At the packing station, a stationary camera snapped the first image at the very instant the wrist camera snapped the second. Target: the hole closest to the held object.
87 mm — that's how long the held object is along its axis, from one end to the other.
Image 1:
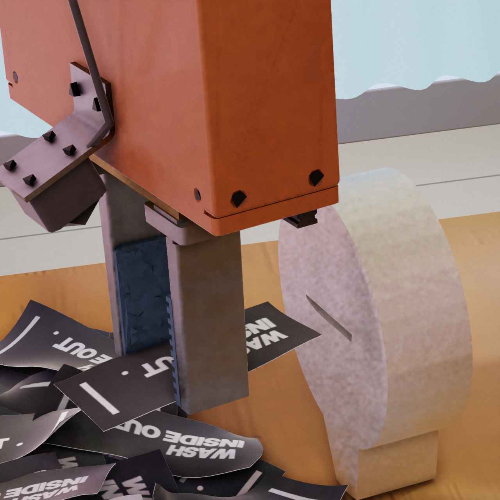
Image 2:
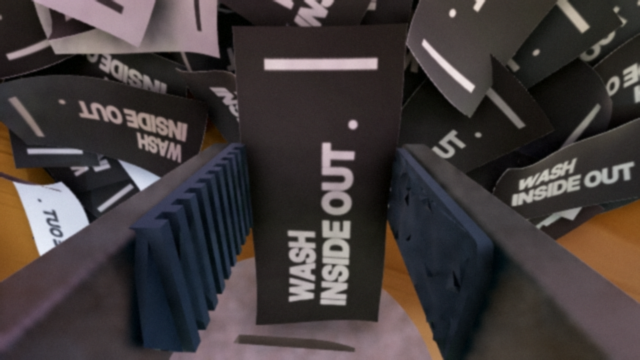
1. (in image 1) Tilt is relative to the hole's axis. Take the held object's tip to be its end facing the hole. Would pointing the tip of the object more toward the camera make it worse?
No

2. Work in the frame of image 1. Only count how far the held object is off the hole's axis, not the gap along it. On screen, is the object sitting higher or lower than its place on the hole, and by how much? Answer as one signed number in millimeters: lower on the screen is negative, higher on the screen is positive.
+2.5 mm

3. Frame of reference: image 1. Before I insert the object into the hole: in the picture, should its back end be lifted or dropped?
Lifted

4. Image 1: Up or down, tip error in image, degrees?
Up 7°

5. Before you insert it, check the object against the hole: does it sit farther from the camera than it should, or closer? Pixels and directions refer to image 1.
Farther

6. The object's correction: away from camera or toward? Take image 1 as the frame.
Toward the camera.
